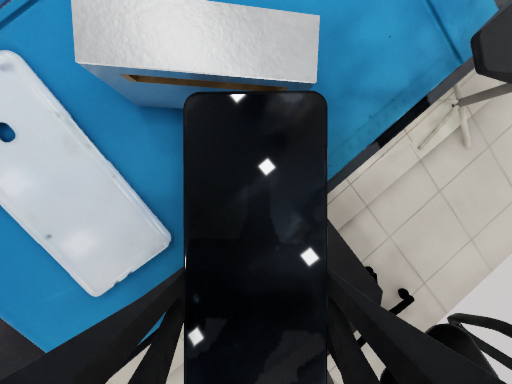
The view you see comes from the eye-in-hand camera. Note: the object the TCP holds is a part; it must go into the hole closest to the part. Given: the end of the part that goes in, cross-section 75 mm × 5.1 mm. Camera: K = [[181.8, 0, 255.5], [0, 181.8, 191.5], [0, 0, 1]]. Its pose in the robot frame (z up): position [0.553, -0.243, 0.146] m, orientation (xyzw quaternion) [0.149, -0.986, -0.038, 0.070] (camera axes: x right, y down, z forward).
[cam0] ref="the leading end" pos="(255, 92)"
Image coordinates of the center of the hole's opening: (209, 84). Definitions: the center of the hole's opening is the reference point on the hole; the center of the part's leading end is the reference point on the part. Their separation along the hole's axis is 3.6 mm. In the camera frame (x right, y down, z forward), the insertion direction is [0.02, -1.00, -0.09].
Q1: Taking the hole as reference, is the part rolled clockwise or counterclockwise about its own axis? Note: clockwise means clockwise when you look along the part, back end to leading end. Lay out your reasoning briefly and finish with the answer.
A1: Across its leading end, its midline runs from (197, 92) to (314, 92)
Matched to the hole, that would run from (195, 88) to (311, 96)
So it's rolled about 8° counterclockwise
Answer: Counterclockwise
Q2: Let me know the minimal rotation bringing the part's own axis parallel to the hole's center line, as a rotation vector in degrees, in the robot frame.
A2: [-5, -1, 0]
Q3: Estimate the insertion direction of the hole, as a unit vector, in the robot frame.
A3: [0.28, -0.96, 0.00]
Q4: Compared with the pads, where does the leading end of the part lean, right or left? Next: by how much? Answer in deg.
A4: Right, 1 degree
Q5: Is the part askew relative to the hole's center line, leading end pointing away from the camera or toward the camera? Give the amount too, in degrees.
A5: Away, 5 degrees
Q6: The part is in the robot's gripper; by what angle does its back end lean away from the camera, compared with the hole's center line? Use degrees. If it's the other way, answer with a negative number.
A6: -5
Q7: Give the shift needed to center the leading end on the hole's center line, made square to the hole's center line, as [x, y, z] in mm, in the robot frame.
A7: [23.2, 6.8, -3.1]
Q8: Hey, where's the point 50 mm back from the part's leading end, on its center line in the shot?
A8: (255, 187)
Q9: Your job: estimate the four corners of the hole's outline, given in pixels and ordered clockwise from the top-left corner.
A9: (129, 74), (282, 87), (279, 92), (136, 81)
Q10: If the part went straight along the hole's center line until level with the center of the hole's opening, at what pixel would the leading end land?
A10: (256, 85)
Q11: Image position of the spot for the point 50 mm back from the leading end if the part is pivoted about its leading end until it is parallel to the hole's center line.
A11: (254, 187)
